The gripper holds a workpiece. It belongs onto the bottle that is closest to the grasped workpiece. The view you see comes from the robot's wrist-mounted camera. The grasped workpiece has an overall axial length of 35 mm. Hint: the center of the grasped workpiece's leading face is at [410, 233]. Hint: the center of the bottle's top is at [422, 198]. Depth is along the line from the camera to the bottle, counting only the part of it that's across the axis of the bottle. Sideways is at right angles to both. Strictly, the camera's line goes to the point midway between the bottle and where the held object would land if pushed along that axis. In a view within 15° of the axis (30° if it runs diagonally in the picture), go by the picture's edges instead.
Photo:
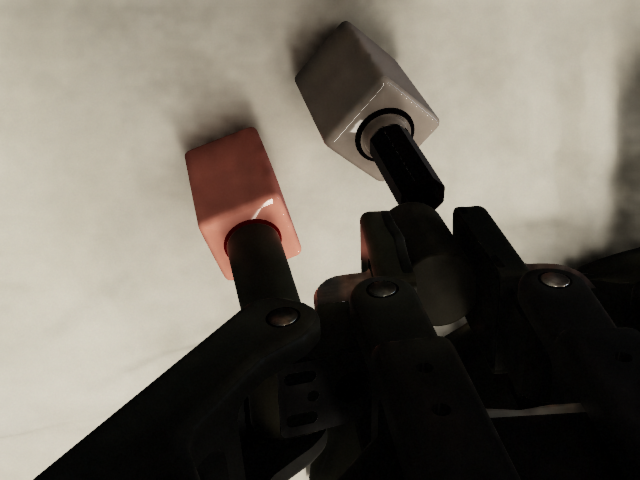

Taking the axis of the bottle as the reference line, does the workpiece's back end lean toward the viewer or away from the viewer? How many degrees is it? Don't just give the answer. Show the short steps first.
If it were straight, the workpiece would be seen about 44° from end-on
It's seen about 22° from end-on
Its back end leans 44 - 22 = 22° toward the viewer, so its leading end points away from the viewer
Answer: toward, 22°
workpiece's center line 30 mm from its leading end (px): [435, 281]
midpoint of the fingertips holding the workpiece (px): [420, 247]
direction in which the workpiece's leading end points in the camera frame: [-0.06, -0.35, 0.94]
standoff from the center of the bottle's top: 11.7 mm
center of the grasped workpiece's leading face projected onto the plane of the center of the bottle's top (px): [396, 206]
